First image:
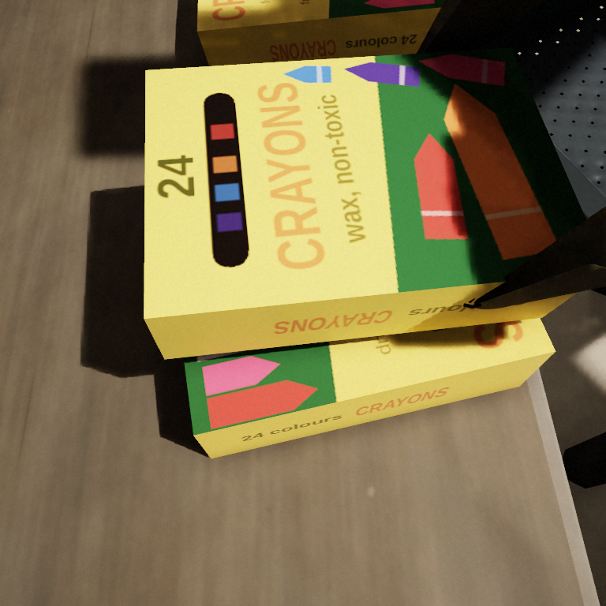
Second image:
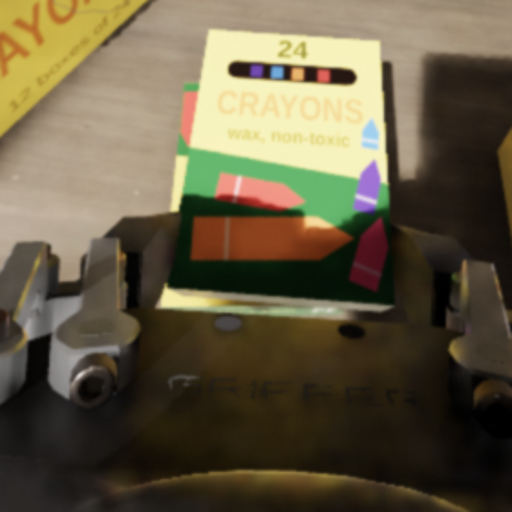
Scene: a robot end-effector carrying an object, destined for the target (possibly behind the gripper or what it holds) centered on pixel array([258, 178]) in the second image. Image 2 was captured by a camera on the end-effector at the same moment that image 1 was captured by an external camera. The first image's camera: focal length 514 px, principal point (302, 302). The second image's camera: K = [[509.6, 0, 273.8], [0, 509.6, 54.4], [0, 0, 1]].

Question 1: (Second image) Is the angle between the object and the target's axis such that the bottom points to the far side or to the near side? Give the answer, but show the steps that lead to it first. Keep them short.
Bottom at (288, 170)
20 mm back along its center line: (291, 150)
If it were straight, that would be at (291, 145)
The difference has a component of 4.6 px to the near side
At about 2.48 px/mm, that's 4.6 / 2.48 = 1.9 mm
Its top leans asin(1.9 / 20) = 5° that way, so its bottom points to the far side
Answer: Far side
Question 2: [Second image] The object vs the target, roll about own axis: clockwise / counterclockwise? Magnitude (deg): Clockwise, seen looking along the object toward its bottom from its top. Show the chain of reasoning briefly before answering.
Across its bottom, its midline runs from (202, 164) to (375, 176)
Matched to the target, that would run from (201, 171) to (374, 169)
So it's rolled about 5° clockwise
Answer: Clockwise, 5 degrees
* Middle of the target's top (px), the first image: (343, 278)
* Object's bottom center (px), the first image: (338, 223)
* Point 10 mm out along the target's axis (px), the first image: (344, 260)
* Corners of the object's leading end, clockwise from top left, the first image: (160, 142), (471, 119), (543, 317), (164, 359)
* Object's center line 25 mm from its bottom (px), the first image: (348, 162)
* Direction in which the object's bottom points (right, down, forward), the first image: [-0.03, 0.43, 0.90]
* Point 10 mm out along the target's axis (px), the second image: (258, 167)
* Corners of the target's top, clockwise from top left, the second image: (183, 82), (331, 82), (355, 304), (159, 307)
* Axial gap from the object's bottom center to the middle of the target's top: 10.1 mm
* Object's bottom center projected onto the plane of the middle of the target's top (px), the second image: (287, 181)
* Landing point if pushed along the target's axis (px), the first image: (338, 243)
